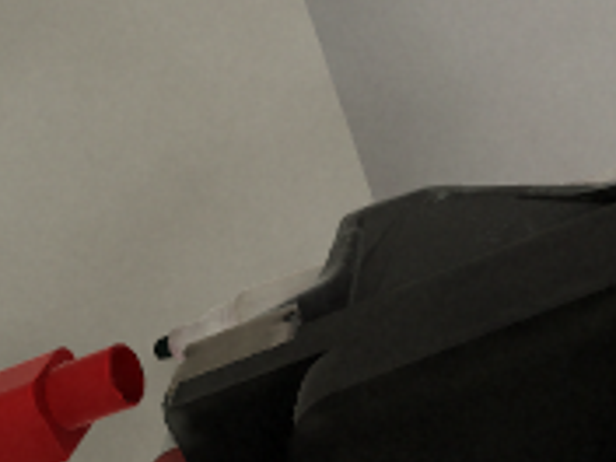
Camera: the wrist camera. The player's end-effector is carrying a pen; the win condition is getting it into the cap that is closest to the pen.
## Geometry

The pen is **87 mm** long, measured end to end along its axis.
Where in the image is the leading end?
(155, 351)
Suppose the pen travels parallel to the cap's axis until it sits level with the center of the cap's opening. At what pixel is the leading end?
(145, 355)
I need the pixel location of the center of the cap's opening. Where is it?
(127, 374)
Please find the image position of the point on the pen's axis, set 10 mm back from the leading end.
(216, 332)
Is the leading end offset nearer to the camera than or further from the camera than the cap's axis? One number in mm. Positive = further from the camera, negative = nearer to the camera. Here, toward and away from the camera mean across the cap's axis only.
6
